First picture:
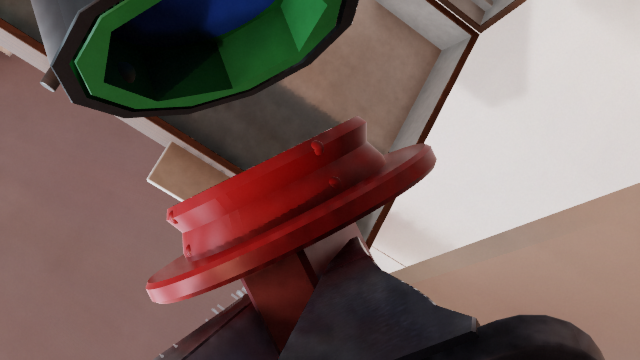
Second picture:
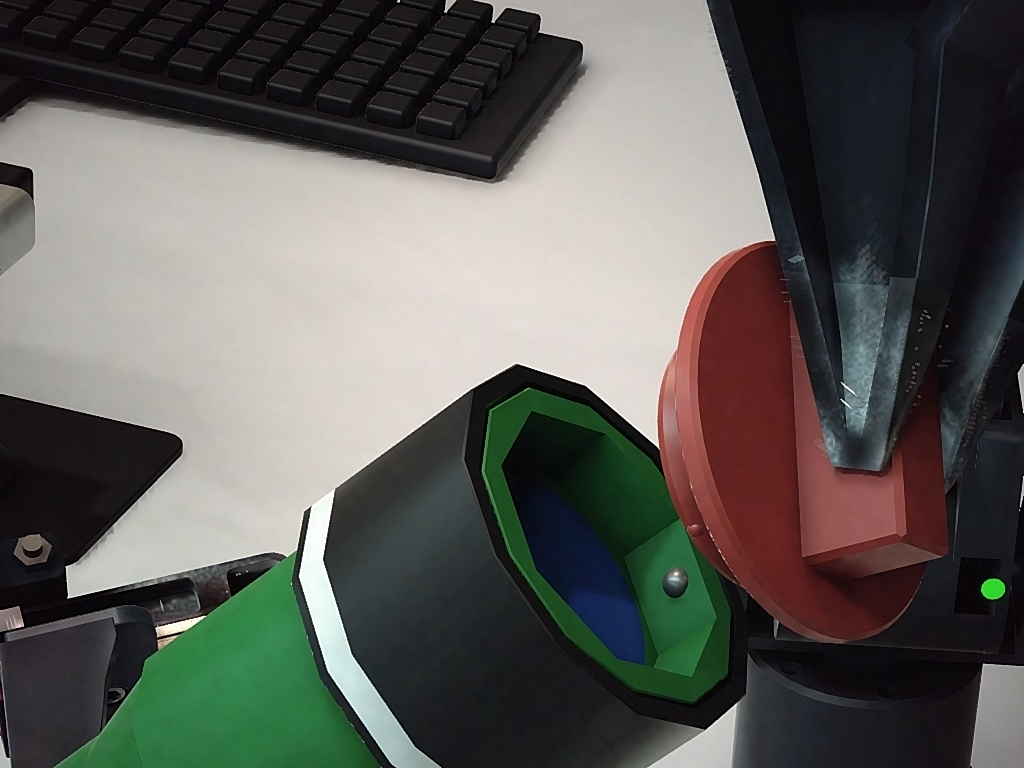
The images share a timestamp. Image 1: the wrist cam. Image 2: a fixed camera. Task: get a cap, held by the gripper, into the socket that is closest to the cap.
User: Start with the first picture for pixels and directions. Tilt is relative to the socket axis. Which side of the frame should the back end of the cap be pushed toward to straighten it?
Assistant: Left

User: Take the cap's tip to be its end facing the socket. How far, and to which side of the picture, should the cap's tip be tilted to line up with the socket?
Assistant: 6° to the right

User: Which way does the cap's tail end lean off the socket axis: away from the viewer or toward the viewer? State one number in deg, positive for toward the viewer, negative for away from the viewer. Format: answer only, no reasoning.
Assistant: -17

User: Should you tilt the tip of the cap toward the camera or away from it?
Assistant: away

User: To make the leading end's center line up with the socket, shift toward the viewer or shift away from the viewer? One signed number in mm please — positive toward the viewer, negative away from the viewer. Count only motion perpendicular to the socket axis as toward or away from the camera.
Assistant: 0

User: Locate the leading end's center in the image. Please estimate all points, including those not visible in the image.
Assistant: [263, 161]

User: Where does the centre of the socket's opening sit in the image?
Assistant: [217, 43]

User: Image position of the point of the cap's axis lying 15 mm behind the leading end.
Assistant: [298, 233]

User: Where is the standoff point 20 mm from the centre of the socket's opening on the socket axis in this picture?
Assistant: [250, 135]

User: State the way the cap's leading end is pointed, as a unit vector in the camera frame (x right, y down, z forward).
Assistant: [-0.44, -0.90, -0.06]

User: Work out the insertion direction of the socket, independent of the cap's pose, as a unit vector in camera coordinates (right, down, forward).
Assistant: [-0.35, -0.90, 0.24]

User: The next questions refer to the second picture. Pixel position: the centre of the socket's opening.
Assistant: [611, 543]

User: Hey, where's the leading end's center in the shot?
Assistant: [742, 459]

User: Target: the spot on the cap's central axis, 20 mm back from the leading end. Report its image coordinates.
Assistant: [855, 427]

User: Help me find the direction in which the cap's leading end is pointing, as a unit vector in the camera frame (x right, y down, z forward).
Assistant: [-0.76, 0.23, 0.61]

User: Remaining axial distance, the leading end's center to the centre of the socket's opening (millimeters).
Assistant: 26 mm

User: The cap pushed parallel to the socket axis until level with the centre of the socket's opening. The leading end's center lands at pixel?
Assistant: [613, 547]

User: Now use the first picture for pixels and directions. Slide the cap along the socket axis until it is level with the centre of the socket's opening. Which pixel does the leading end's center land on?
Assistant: [219, 44]
